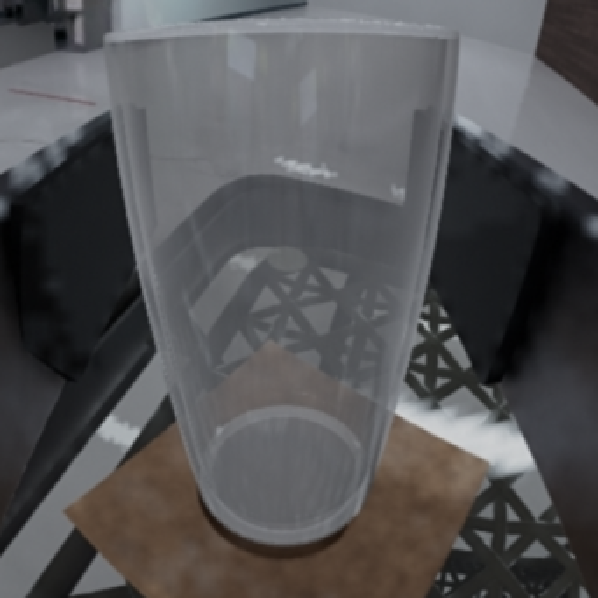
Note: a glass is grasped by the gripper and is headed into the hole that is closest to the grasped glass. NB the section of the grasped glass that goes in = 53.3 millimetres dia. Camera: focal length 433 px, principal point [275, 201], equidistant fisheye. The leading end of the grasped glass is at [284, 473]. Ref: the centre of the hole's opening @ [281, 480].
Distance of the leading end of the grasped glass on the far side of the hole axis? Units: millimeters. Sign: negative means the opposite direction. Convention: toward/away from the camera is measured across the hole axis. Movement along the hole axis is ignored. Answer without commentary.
0
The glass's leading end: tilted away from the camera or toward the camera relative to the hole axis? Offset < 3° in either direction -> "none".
Toward
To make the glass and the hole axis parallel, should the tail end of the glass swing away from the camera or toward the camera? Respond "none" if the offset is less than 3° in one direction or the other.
Toward
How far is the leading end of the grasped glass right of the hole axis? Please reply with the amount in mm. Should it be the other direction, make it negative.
0
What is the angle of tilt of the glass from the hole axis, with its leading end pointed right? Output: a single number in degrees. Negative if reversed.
8.2
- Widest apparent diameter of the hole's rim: 169 px
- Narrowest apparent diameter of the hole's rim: 145 px
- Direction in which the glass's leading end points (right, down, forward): [0.02, 0.92, 0.38]
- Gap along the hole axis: 7 mm
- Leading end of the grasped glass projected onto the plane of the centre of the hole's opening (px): [282, 481]
